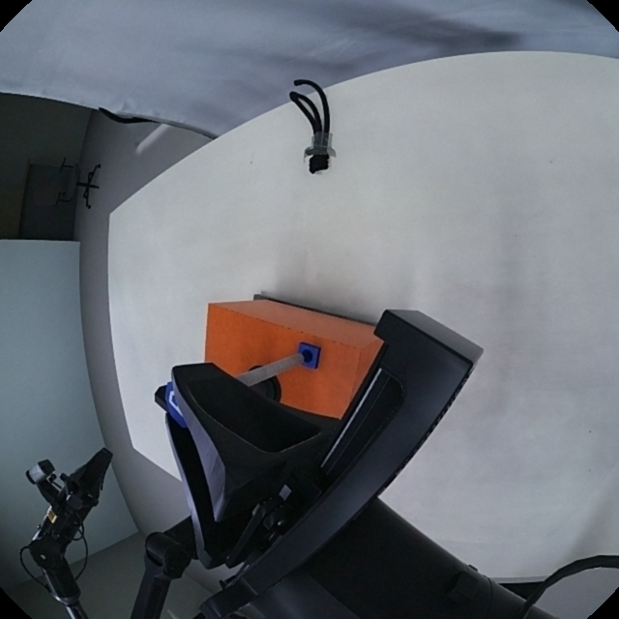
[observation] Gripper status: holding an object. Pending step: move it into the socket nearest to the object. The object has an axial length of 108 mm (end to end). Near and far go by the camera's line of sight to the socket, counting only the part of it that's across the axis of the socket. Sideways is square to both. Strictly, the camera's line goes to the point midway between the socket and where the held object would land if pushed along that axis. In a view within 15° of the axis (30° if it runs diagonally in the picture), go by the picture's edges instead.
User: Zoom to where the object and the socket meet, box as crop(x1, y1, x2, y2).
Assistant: crop(260, 290, 360, 390)
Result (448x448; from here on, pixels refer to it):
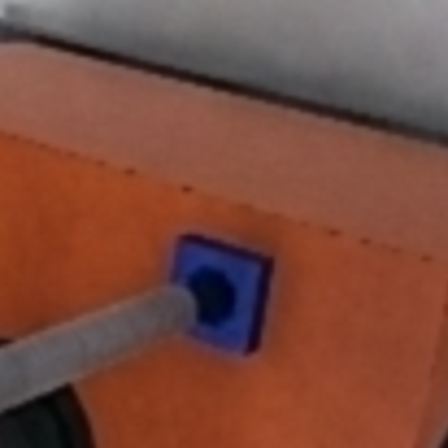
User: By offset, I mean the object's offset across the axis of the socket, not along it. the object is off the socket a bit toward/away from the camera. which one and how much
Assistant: toward, 1.9 mm
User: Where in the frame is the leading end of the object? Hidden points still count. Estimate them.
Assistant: [186, 304]
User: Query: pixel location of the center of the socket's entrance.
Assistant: [210, 296]
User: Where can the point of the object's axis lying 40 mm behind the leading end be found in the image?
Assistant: [37, 364]
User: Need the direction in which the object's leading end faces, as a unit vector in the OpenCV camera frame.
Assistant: [0.49, -0.07, 0.87]
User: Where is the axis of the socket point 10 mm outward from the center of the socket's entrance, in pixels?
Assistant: [179, 309]
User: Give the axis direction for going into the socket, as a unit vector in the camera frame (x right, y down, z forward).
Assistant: [0.50, -0.07, 0.86]
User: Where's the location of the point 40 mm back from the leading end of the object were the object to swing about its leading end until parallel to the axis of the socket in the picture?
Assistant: [33, 364]
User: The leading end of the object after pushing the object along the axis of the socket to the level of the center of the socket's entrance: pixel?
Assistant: [218, 291]
